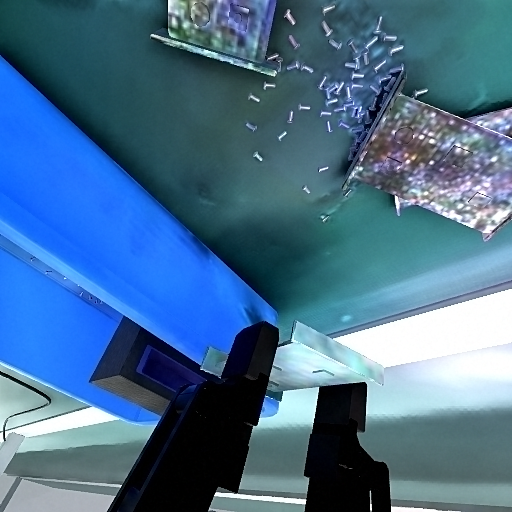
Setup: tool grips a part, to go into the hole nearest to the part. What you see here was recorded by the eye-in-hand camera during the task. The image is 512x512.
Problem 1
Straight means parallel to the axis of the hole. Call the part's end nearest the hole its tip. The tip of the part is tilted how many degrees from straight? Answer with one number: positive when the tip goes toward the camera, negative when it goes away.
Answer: -19°

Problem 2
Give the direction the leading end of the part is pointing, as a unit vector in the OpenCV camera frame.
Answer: [-0.53, 0.39, 0.75]

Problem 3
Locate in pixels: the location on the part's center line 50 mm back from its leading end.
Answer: [314, 359]

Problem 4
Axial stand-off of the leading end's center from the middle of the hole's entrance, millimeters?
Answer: 47 mm

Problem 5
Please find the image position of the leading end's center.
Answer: [244, 374]

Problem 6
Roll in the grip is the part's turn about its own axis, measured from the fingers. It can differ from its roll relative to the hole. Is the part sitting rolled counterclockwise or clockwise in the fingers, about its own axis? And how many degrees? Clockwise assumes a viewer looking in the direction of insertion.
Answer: counterclockwise, 3 degrees

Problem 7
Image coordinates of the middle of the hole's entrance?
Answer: [179, 378]

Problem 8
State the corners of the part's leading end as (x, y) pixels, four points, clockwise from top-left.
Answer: [207, 345], [283, 379], [279, 402], [199, 369]

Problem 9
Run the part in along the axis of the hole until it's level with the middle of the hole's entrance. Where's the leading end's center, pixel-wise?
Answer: [181, 385]

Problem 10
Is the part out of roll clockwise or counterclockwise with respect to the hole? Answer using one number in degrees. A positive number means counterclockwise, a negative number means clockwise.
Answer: 2

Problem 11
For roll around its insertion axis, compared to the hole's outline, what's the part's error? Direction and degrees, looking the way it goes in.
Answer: Counterclockwise 2°

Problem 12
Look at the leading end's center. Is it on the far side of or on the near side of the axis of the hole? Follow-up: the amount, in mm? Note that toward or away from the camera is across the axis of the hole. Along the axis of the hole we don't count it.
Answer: far side, 1 mm
